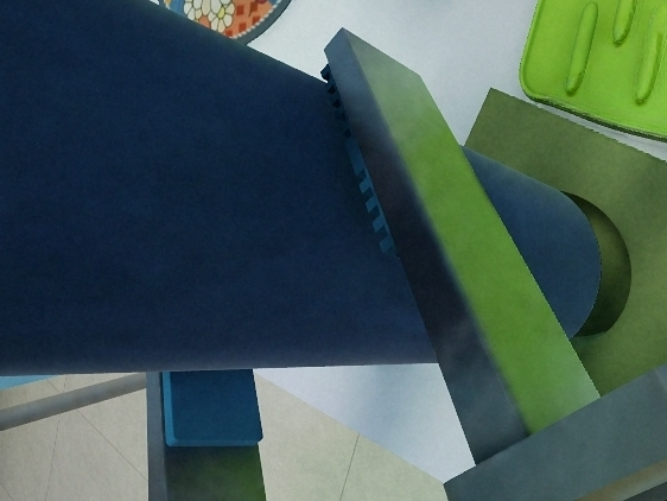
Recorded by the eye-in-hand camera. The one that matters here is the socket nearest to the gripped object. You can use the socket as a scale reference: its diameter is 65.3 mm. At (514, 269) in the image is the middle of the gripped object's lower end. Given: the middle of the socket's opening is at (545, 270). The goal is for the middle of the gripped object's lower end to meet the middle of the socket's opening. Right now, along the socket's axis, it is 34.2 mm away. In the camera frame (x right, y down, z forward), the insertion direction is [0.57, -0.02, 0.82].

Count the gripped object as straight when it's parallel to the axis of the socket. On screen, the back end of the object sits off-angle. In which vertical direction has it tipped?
Up
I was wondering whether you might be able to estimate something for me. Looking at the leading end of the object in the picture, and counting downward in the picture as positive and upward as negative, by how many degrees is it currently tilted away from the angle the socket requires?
+12.7°
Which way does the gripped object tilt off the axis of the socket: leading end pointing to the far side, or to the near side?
Near side
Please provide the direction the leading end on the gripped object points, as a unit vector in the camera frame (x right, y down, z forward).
[0.66, 0.17, 0.73]
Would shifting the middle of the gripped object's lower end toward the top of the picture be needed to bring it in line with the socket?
No
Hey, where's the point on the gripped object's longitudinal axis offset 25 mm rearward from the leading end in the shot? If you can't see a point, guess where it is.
(476, 261)
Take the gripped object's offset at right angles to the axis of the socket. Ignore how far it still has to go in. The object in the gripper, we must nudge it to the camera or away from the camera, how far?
Away from the camera, 1.4 mm.
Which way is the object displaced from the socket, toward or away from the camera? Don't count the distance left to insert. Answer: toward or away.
toward
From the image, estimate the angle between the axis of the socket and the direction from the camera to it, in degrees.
19.5
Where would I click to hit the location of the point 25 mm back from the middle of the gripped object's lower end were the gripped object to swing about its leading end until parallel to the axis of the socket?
(485, 276)
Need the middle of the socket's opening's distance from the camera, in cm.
24.3 cm
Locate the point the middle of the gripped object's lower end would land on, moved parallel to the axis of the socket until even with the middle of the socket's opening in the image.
(545, 261)
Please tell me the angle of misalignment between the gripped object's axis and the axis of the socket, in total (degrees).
13.3
